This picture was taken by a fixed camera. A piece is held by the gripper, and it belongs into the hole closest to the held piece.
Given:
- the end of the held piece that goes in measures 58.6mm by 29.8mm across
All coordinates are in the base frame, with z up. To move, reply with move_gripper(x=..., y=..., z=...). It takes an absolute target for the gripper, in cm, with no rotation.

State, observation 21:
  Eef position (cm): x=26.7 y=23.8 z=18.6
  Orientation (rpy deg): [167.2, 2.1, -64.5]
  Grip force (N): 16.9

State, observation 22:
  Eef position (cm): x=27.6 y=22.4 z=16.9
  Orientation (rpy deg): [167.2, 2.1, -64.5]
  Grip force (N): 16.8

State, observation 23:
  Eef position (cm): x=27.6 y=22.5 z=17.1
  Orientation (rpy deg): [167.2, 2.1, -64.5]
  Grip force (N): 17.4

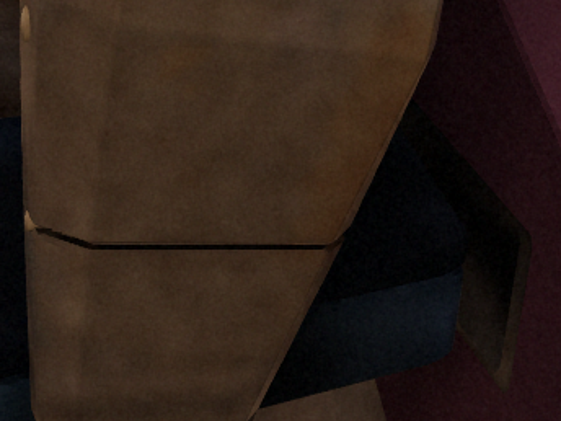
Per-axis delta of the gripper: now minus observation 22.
x=0.0 y=0.1 z=0.2
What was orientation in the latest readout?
[167.2, 2.1, -64.5]
